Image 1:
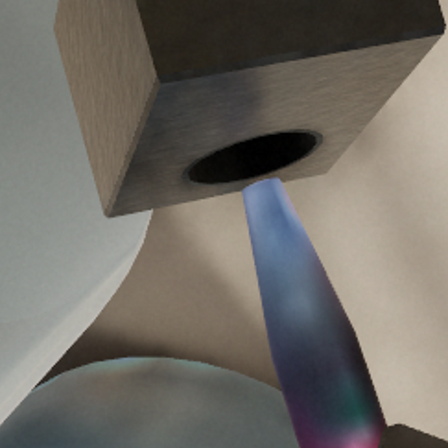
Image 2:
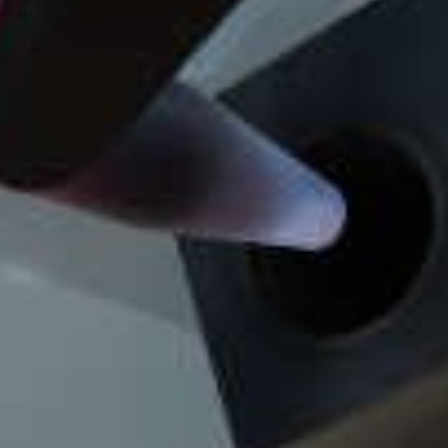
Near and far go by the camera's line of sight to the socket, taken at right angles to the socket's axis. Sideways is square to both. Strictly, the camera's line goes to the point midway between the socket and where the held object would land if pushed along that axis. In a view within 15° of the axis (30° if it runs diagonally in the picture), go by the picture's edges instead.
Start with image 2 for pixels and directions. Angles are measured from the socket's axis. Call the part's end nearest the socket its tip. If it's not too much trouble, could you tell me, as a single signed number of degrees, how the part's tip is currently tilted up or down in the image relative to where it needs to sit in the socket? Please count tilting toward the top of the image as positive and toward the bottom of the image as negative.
+4°
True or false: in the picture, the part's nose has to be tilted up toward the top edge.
False
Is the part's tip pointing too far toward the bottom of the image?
No
